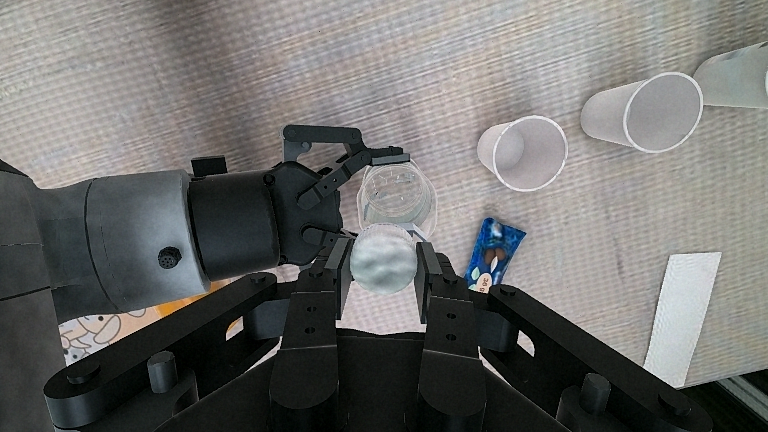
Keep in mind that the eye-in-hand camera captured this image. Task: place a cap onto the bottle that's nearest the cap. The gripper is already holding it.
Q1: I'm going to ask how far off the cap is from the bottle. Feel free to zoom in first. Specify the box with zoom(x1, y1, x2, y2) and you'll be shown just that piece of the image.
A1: zoom(290, 140, 440, 290)
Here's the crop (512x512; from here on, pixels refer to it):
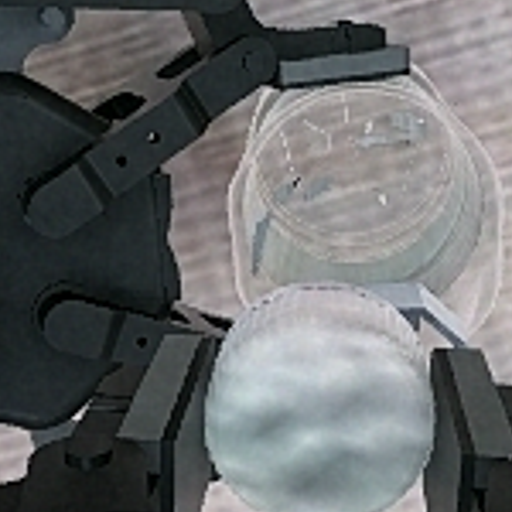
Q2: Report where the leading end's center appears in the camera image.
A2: [321, 380]
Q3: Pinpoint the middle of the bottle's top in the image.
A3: [393, 383]
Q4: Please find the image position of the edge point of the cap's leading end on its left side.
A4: [217, 388]
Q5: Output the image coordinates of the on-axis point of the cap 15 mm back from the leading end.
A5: [319, 424]
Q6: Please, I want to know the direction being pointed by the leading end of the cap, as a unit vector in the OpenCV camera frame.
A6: [0.02, -0.29, 0.96]
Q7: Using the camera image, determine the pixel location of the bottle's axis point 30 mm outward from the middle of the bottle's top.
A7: [409, 475]
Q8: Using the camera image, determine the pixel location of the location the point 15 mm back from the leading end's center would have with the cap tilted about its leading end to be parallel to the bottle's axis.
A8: [322, 422]
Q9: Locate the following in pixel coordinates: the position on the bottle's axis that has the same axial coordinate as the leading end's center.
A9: [396, 398]
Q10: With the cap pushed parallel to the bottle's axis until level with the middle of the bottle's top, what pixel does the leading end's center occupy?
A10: [321, 366]
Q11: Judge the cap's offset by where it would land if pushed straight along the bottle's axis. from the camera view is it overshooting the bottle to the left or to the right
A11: to the left
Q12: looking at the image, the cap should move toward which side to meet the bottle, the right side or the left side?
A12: the right side
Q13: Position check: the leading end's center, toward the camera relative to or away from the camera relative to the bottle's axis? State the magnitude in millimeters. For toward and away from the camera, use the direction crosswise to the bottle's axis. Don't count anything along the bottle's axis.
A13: toward, 4.0 mm
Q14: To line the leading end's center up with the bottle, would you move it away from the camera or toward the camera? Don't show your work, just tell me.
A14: away
